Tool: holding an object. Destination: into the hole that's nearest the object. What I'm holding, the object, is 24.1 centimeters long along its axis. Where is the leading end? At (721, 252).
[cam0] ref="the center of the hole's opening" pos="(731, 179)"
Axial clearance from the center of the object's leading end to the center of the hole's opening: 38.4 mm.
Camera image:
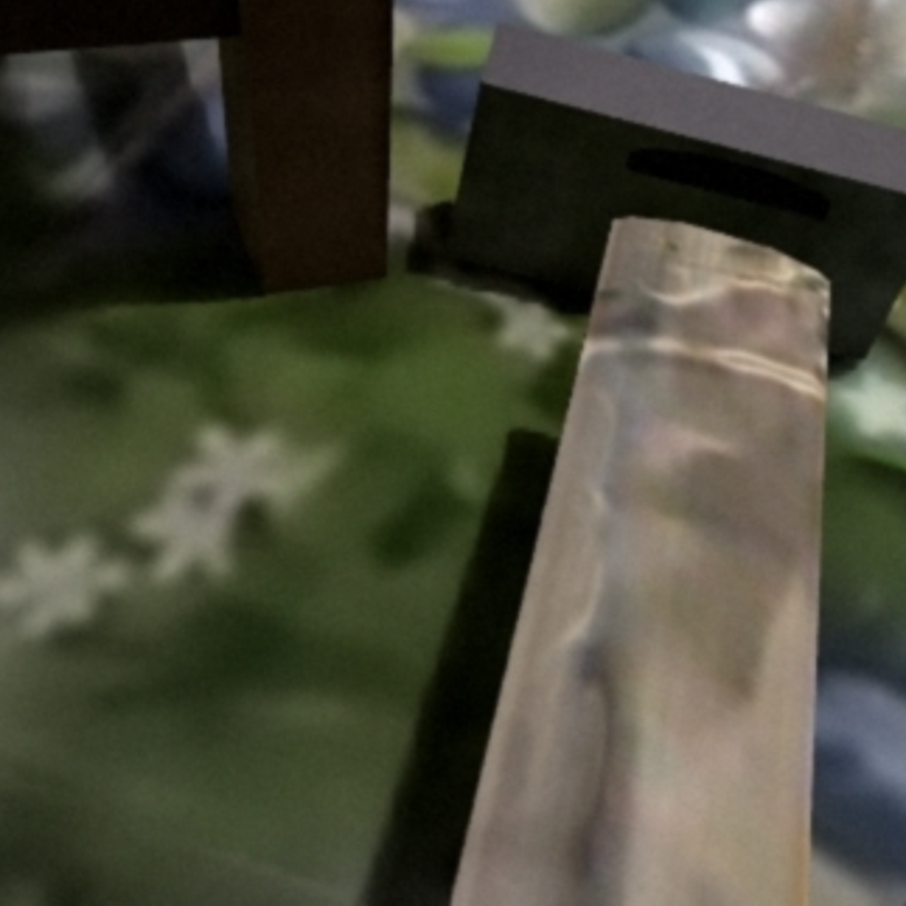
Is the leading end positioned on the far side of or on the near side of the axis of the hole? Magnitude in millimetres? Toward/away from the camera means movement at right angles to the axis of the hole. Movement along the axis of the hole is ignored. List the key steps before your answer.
Leading end at (721, 252), hole at (731, 179)
Gap along the axis ≈ 38.4 mm
Pushed straight in, it lands at (734, 134)
Its miss has a component of 44.7 px to the near side
Scale that way ≈ 3.45 px/mm
Offset = 44.7 / 3.45 = 13.0 mm
Final answer: 13.0 mm to the near side
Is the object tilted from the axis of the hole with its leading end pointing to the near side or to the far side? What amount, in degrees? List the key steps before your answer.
If it were straight, the object would be seen about 43° from end-on
It's seen about 32° from end-on
Its rear end leans 43 - 32 = 11° to the near side, so its leading end points to the far side
Final answer: 11° to the far side
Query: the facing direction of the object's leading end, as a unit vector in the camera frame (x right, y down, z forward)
[0.13, -0.58, 0.81]
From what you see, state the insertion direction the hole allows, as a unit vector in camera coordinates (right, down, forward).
[0.13, -0.72, 0.68]
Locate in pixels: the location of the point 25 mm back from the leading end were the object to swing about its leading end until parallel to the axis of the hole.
(712, 339)
